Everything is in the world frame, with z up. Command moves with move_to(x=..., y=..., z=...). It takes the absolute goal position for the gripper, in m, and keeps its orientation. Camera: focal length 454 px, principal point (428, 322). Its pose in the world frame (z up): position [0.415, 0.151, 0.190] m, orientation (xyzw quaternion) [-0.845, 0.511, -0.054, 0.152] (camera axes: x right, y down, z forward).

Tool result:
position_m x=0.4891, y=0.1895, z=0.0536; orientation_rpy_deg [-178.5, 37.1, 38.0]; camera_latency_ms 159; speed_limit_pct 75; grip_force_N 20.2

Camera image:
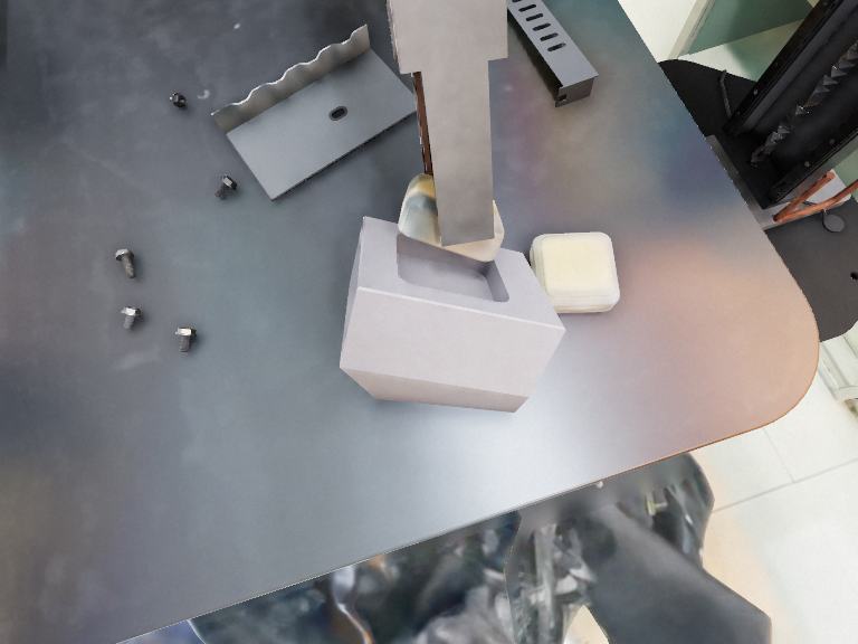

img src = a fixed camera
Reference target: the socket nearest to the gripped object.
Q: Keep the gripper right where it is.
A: move_to(x=0.4891, y=0.1895, z=0.0536)
